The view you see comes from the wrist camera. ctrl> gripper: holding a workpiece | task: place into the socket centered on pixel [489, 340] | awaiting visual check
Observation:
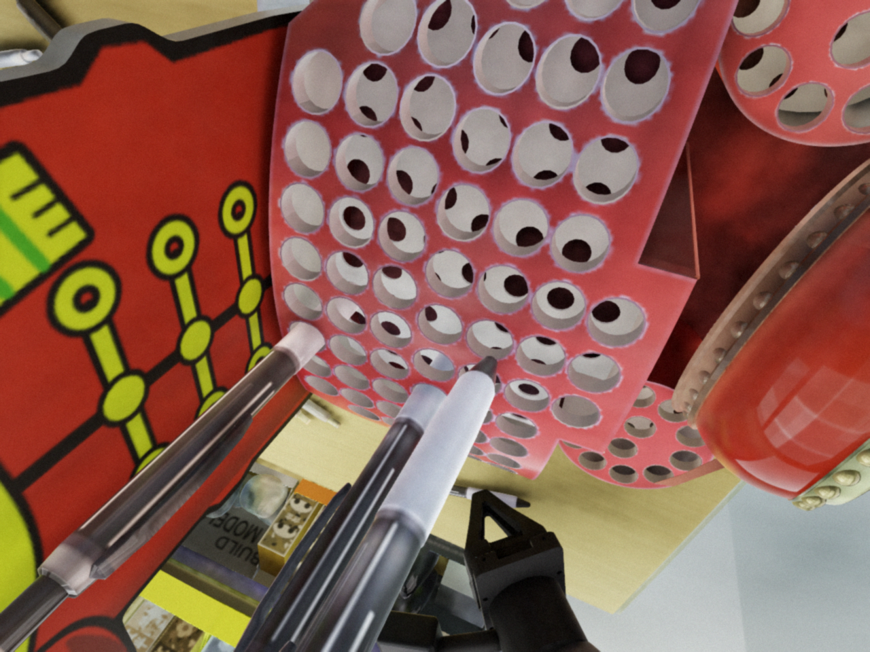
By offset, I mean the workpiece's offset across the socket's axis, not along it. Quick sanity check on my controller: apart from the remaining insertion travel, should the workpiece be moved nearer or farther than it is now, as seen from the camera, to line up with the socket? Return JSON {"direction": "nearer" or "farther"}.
{"direction": "nearer"}

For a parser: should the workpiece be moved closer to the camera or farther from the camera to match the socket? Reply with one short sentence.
It should be moved closer to the camera.

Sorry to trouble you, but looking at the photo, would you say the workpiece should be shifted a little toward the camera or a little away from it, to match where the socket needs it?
toward

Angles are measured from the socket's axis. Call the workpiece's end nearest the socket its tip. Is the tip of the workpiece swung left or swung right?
It's swung right.

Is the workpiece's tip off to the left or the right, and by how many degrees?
The right, 3°

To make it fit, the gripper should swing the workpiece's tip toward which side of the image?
Left

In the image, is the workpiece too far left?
No

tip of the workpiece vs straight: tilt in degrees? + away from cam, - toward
+2°

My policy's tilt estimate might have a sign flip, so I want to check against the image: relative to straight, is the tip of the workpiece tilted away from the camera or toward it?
The tip is tilted away from the camera.

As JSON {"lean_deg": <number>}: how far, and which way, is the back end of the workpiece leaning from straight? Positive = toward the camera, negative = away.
{"lean_deg": 2}
